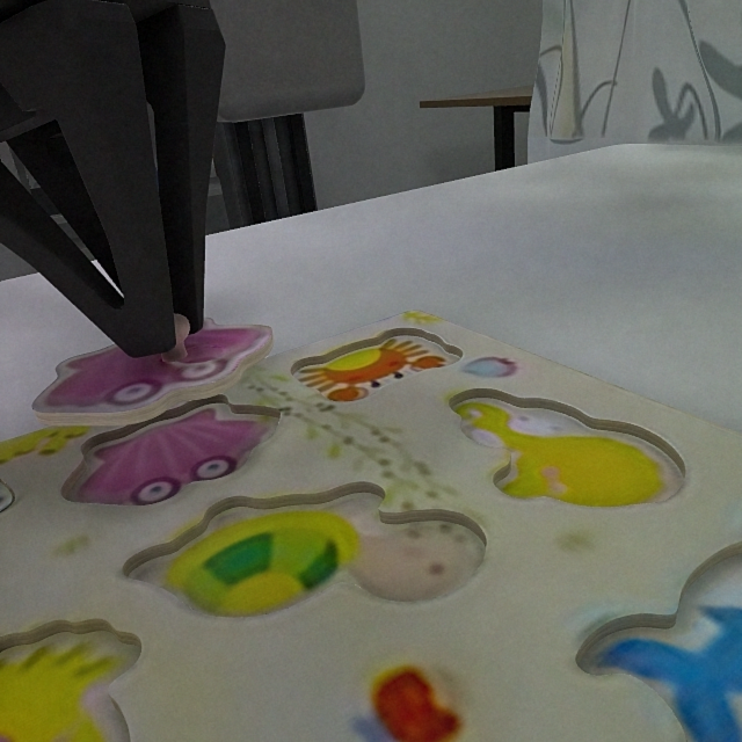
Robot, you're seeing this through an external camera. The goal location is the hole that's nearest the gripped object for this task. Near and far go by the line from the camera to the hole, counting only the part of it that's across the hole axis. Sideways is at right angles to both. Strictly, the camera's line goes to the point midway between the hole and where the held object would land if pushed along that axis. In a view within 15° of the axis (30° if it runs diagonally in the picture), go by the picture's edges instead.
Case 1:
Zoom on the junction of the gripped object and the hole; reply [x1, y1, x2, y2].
[0, 180, 450, 630]
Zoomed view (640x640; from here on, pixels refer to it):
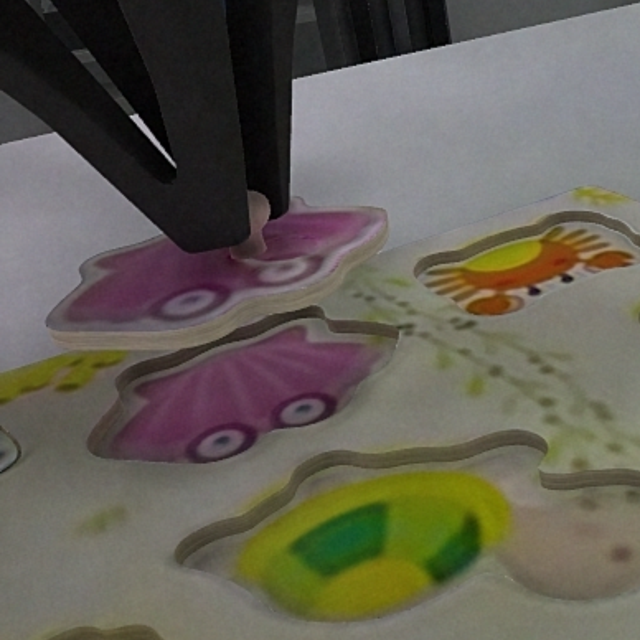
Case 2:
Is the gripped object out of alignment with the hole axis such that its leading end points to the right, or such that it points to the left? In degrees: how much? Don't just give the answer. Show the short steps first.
Leading end at x=231, y=273
10 mm back along its center line: x=217, y=226
If it were straight, that would be at x=218, y=226
The difference has a component of 0.2 px to the left
At about 5.49 px/mm, that's 0.2 / 5.49 = 0.0 mm
Its top leans asin(0.0 / 10) = 0° that way
=> 0 deg
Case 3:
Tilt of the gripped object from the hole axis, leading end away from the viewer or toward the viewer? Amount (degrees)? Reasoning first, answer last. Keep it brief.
If it were straight, the gripped object would be seen about 68° from end-on
It's seen about 68° from end-on
Its top leans 68 - 68 = 0°
=> 0 deg
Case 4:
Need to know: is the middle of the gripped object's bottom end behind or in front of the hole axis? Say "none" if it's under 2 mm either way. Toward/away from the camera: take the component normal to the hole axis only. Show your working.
Leading end at x=231, y=273, hole at x=251, y=378
Gap along the axis ≈ 27.1 mm
Pushed straight in, it lands at x=265, y=388
Its miss has a component of 13.3 px toward the viewer
Scale that way ≈ 2.28 px/mm
Offset = 13.3 / 2.28 = 5.8 mm
=> in front
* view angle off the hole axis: 61 deg
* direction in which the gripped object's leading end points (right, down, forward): [0.12, 0.89, 0.43]
